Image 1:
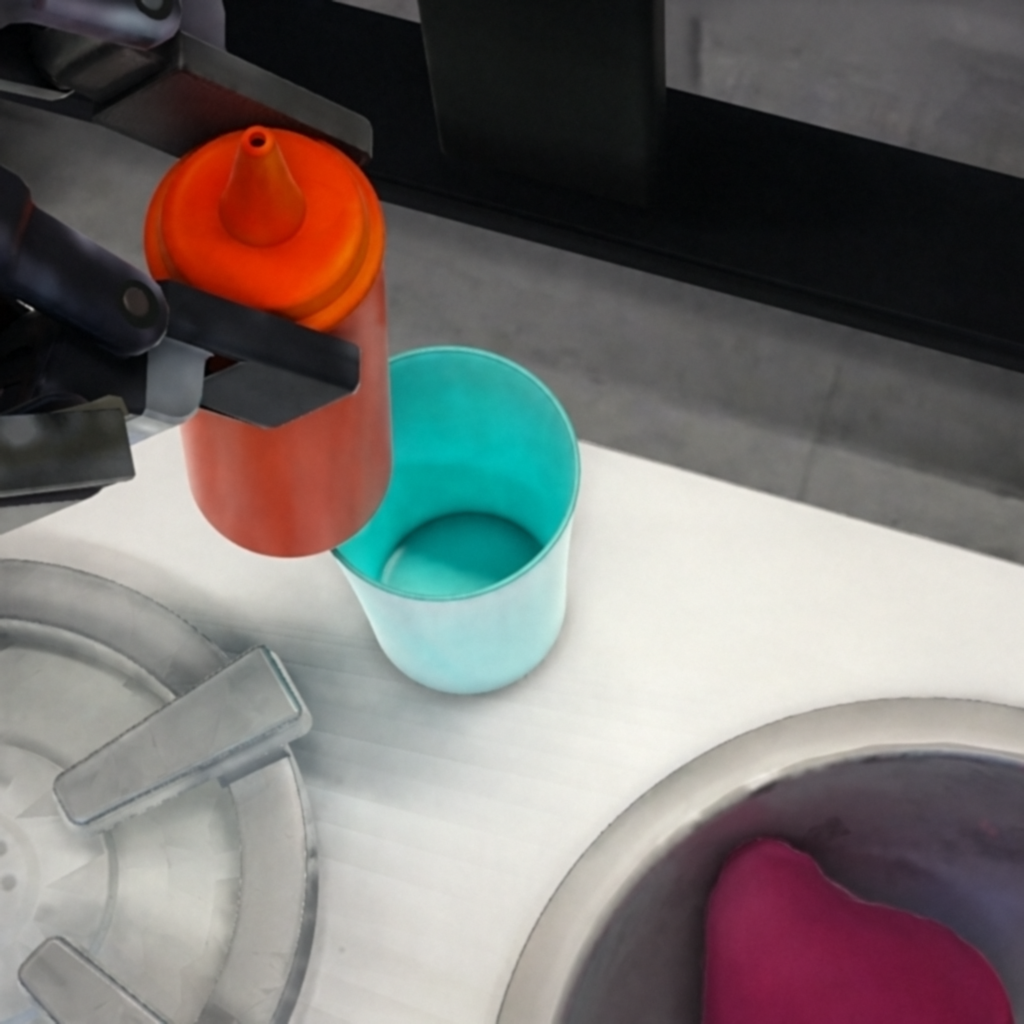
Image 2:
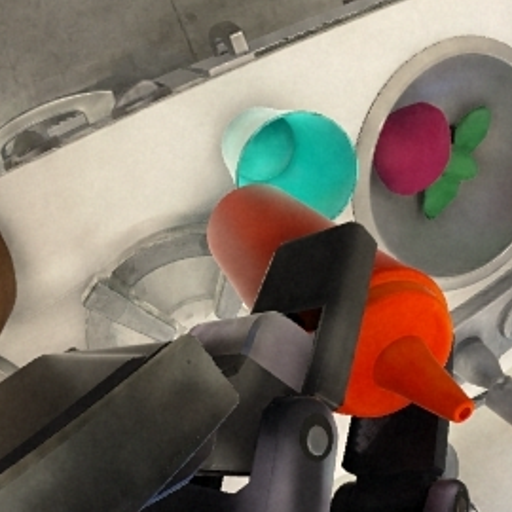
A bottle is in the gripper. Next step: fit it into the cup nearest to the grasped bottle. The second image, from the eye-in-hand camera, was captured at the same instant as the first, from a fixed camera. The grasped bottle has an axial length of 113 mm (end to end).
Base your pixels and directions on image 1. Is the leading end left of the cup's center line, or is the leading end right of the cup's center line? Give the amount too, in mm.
left, 25 mm
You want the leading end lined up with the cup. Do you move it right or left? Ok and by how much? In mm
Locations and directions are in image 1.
right, 25 mm
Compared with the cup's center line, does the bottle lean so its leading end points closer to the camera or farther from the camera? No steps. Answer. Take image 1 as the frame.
farther
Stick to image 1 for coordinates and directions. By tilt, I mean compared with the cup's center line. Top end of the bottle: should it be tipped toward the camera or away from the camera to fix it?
away
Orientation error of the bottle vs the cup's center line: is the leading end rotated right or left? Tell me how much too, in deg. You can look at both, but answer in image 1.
left, 5°
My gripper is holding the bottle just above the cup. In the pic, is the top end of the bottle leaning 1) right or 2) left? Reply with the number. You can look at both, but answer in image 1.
1
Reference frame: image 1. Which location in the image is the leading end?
(289,464)
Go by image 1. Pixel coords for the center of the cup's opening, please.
(442,470)
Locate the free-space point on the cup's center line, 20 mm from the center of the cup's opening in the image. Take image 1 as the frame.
(433,424)
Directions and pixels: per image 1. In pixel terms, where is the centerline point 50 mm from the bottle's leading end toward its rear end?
(278,341)
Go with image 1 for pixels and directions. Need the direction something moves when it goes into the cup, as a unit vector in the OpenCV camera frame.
[0.05, 0.37, 0.93]
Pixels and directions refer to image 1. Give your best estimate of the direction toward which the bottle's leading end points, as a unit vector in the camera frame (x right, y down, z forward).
[-0.04, 0.37, 0.93]
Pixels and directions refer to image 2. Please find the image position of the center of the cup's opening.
(299,175)
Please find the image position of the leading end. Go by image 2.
(255,231)
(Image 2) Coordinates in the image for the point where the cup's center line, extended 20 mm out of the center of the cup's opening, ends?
(318,189)
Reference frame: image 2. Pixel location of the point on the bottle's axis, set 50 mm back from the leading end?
(310,282)
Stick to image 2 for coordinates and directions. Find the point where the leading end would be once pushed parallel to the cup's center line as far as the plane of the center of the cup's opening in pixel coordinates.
(251,224)
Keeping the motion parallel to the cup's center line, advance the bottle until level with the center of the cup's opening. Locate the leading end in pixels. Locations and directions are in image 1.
(294,479)
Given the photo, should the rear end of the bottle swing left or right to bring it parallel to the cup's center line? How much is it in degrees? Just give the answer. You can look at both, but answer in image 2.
left, 4°
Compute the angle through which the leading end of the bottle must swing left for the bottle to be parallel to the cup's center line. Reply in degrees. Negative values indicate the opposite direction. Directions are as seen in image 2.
-4
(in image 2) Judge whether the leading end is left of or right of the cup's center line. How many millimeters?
left, 19 mm
